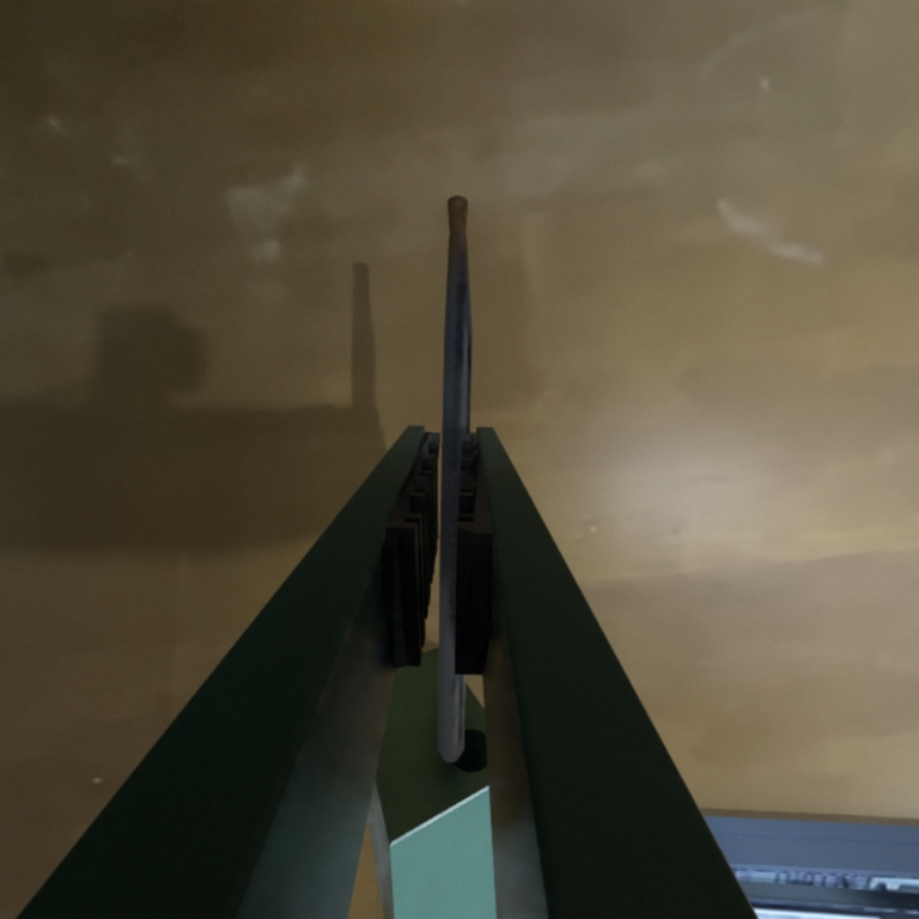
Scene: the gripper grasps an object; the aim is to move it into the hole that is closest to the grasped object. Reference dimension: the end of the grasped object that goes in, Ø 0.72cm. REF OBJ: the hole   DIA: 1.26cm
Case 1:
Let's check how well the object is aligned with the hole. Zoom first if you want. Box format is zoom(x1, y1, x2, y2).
zoom(360, 630, 540, 810)
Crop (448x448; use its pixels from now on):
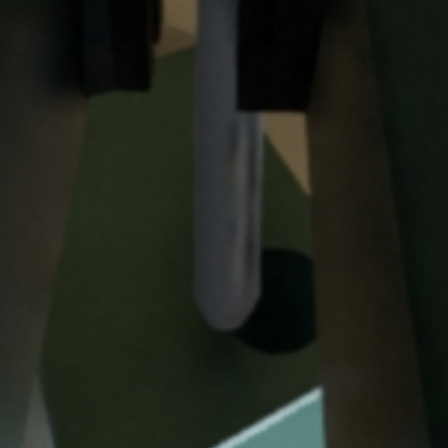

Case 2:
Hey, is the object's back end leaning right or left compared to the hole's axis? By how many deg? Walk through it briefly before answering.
Leading end at [225, 307]
20 mm back along its center line: [228, 135]
If it were straight, that would be at [217, 134]
The difference has a component of 10.5 px right
At about 9.32 px/mm, that's 10.5 / 9.32 = 1.1 mm
Its back end leans asin(1.1 / 20) = 3° that way, so its leading end points left
So: 3° right

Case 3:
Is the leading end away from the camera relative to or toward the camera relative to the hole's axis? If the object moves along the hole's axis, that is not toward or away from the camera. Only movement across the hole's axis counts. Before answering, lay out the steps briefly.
Leading end at [225, 307], hole at [277, 297]
Gap along the axis ≈ 1.8 mm
Pushed straight in, it lands at [226, 322]
Its miss has a component of 21.1 px toward the camera
Scale that way ≈ 8.67 px/mm
Offset = 21.1 / 8.67 = 2.4 mm
So: toward

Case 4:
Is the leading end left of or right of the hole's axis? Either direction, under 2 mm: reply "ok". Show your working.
Leading end at [225, 307], hole at [277, 297]
Gap along the axis ≈ 1.8 mm
Pushed straight in, it lands at [226, 322]
Its miss has a component of 52.0 px left
Scale that way ≈ 9.01 px/mm
Offset = 52.0 / 9.01 = 5.8 mm
So: left

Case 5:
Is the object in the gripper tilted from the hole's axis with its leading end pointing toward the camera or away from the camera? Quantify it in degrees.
0°

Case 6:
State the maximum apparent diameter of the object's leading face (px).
60

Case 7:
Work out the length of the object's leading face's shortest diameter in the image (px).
57

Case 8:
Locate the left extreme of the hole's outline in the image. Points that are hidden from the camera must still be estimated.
[220, 301]

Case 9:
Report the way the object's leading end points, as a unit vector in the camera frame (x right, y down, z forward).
[-0.01, 1.00, 0.07]

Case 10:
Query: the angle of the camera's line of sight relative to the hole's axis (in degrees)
44
